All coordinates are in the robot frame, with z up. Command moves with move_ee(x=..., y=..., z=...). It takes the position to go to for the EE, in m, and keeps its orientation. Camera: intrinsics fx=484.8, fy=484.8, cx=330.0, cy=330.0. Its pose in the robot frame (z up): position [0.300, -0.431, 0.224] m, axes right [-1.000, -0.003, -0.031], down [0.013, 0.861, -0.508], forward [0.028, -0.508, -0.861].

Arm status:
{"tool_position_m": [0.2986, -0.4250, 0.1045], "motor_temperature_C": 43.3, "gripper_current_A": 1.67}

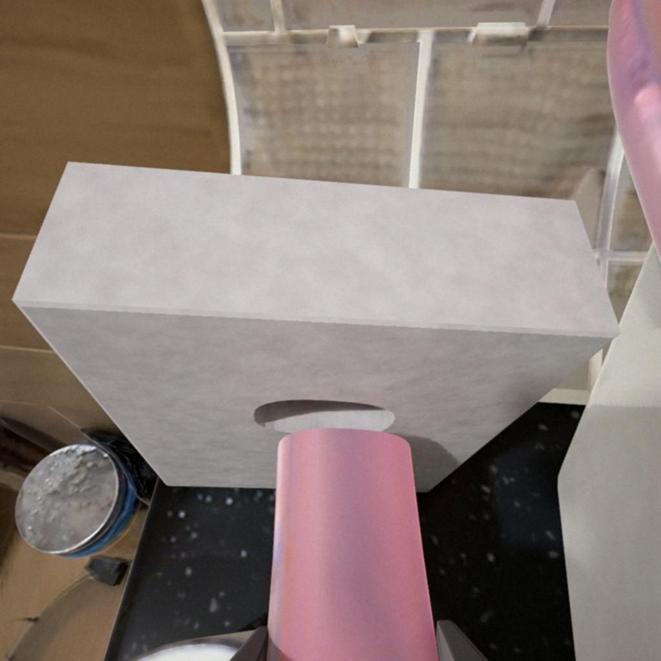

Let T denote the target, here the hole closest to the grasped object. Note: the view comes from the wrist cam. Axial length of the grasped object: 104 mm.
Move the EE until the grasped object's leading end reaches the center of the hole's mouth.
move_ee(x=0.3041, y=-0.4353, z=0.1001)
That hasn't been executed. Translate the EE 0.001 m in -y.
move_ee(x=0.2986, y=-0.4260, z=0.1045)
